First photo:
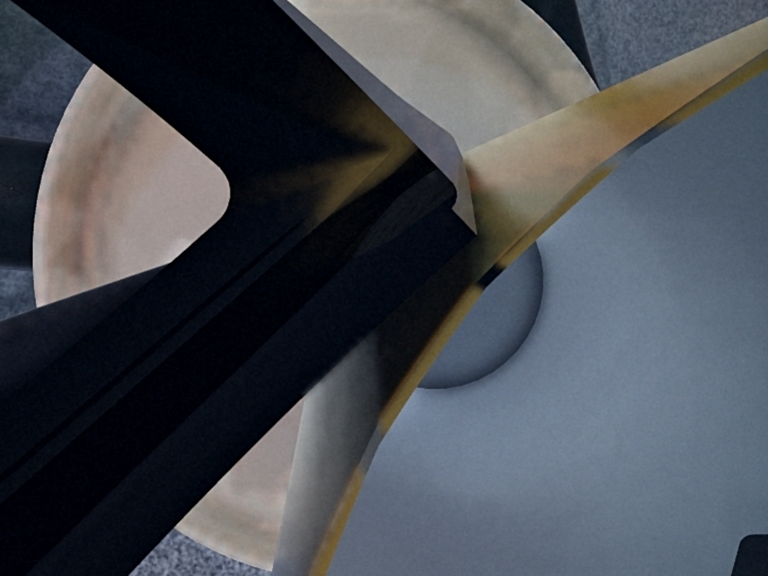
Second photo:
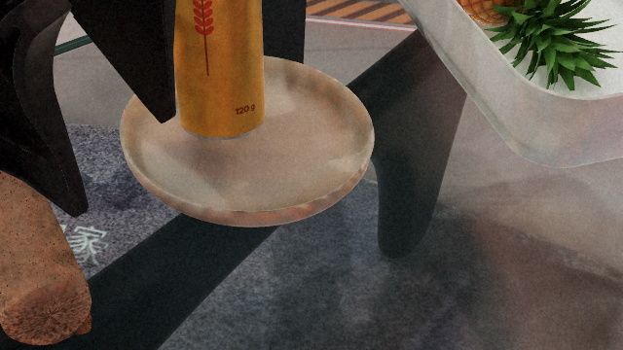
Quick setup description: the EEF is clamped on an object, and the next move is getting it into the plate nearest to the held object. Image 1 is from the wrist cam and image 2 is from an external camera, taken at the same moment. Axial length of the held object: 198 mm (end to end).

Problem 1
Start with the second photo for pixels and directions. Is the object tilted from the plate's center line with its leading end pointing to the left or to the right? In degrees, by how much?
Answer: 2° right

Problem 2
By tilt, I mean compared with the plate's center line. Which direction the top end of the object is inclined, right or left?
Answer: It is inclined to the left.

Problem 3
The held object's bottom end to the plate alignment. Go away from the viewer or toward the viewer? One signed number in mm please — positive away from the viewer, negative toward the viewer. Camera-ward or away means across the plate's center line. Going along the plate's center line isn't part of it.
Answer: +10.2

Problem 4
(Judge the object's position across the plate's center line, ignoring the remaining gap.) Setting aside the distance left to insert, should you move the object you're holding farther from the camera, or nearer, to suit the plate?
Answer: Farther

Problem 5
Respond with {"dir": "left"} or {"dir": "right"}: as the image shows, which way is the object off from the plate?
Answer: {"dir": "left"}

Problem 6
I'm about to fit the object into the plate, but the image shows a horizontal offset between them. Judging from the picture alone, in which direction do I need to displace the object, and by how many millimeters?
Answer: Right, 19.3 mm.

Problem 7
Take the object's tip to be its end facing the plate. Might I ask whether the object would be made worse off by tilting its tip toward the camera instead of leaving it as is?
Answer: Yes

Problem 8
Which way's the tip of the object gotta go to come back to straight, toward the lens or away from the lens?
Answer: Away
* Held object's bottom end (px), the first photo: [437, 284]
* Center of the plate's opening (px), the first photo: [364, 257]
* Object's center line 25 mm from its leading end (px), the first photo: [451, 295]
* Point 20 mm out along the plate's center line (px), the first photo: [375, 254]
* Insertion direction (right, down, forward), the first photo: [-0.18, 0.00, 0.98]
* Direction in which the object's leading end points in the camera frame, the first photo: [-0.06, -0.12, 0.99]
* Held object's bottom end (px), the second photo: [222, 118]
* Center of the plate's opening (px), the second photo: [247, 124]
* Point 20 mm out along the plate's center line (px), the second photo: [247, 104]
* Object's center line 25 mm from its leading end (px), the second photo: [220, 89]
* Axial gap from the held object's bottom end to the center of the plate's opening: 14.2 mm
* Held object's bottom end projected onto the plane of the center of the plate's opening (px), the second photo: [223, 132]
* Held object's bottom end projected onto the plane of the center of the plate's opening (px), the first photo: [426, 284]
